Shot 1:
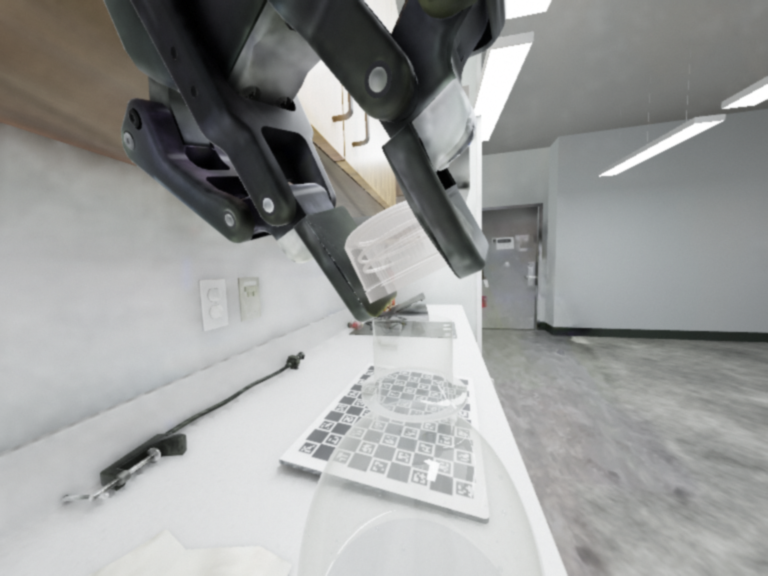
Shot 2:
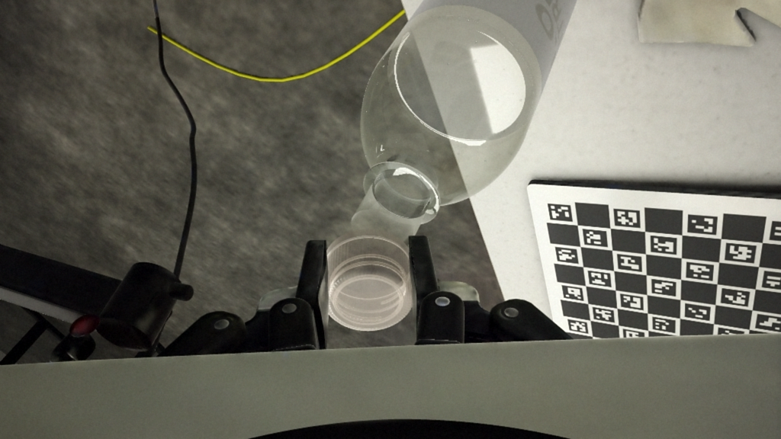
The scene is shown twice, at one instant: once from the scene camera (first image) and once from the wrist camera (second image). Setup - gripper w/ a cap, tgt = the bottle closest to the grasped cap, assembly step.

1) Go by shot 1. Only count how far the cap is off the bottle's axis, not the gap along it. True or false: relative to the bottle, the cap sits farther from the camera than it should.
True
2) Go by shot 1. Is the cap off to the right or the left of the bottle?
It's off to the right.
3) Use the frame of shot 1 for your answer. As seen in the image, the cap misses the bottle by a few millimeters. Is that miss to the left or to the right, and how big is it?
To the right, 2 mm
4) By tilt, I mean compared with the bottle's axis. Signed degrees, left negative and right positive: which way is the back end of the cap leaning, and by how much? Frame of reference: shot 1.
-25°
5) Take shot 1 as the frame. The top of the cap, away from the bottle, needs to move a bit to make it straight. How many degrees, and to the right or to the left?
25° to the right
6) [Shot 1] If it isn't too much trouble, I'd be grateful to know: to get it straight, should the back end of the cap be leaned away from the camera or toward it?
Toward
